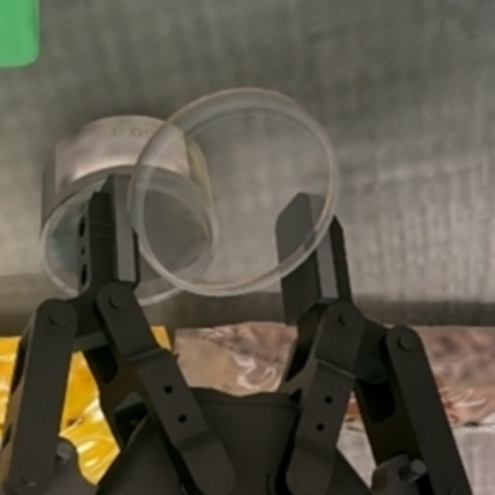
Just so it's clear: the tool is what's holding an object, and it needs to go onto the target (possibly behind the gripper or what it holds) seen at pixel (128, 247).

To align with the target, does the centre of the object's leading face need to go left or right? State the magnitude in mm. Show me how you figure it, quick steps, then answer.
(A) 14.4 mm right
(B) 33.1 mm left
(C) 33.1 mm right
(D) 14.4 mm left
Leading end at (230, 192), target at (128, 247)
Gap along the axis ≈ 12.1 mm
Pushed straight on, it lands at (225, 165)
Its miss has a component of 106.6 px right
Scale that way ≈ 3.22 px/mm
Offset = 106.6 / 3.22 = 33.1 mm
=> B
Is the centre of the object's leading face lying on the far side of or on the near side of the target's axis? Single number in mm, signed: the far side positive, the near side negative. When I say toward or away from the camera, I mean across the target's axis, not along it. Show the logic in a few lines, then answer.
Leading end at (230, 192), target at (128, 247)
Gap along the axis ≈ 12.1 mm
Pushed straight on, it lands at (225, 165)
Its miss has a component of 66.7 px to the near side
Scale that way ≈ 2.32 px/mm
Offset = 66.7 / 2.32 = 28.8 mm
=> -28.8
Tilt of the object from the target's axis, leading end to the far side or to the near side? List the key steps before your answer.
Leading end at (230, 192)
10 mm back along its center line: (240, 205)
If it were straight, that would be at (234, 216)
The difference has a component of 7.9 px to the near side
At about 2.49 px/mm, that's 7.9 / 2.49 = 3.2 mm
Its rear end leans asin(3.2 / 10) = 19° that way, so its leading end points to the far side
=> far side
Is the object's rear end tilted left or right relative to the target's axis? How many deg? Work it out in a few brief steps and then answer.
Leading end at (230, 192)
10 mm back along its center line: (240, 205)
If it were straight, that would be at (234, 216)
The difference has a component of 7.4 px right
At about 3.53 px/mm, that's 7.4 / 3.53 = 2.1 mm
Its rear end leans asin(2.1 / 10) = 12° that way, so its leading end points left
=> right, 12°
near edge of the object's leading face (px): (212, 92)
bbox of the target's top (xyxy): [38, 179, 219, 307]
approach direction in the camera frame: [0.01, -0.79, 0.62]
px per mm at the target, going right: 3.1
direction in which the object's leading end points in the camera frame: [-0.13, -0.51, 0.85]
